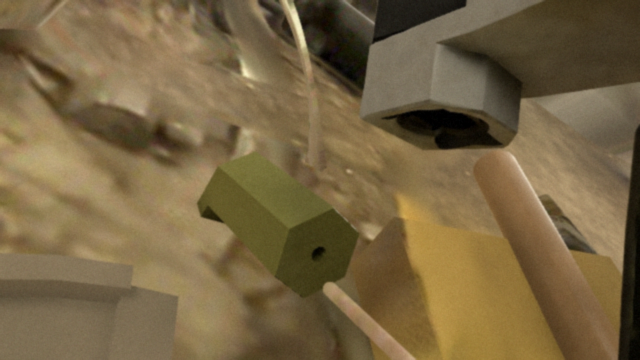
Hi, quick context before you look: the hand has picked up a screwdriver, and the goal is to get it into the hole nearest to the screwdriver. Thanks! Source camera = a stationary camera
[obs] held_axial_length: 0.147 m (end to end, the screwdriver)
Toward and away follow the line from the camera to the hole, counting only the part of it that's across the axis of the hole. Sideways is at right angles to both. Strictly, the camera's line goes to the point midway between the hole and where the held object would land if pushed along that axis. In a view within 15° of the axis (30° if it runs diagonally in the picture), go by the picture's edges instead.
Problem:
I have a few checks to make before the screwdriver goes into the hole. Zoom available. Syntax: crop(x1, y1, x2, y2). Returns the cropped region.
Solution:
crop(260, 230, 390, 360)
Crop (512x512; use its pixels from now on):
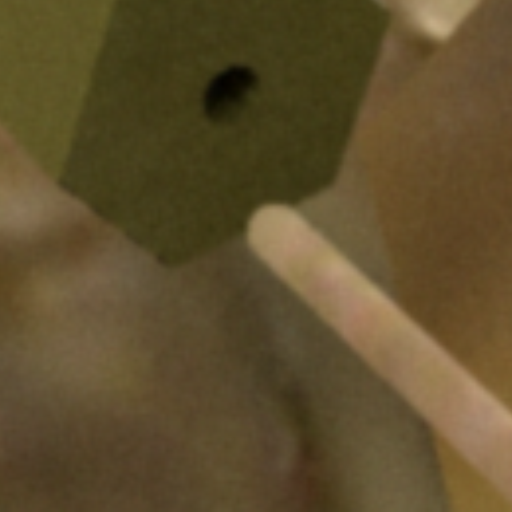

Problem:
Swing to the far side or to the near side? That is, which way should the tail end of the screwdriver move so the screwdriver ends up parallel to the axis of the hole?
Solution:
near side

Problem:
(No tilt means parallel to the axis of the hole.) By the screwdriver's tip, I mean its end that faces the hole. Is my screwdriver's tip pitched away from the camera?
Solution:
No.

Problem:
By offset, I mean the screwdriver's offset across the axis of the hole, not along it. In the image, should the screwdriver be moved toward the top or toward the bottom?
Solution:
Top

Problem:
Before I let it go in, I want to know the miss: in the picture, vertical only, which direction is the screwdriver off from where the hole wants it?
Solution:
Down
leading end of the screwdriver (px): [260, 217]
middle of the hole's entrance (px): [231, 95]
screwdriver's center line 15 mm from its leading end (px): [391, 343]
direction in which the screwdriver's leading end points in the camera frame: [-0.56, -0.40, 0.73]
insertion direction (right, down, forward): [-0.52, -0.35, 0.78]
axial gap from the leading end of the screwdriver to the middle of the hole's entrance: 9 mm
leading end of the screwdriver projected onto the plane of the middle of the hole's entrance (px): [197, 158]
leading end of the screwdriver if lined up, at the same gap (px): [295, 151]
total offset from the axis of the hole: 5 mm
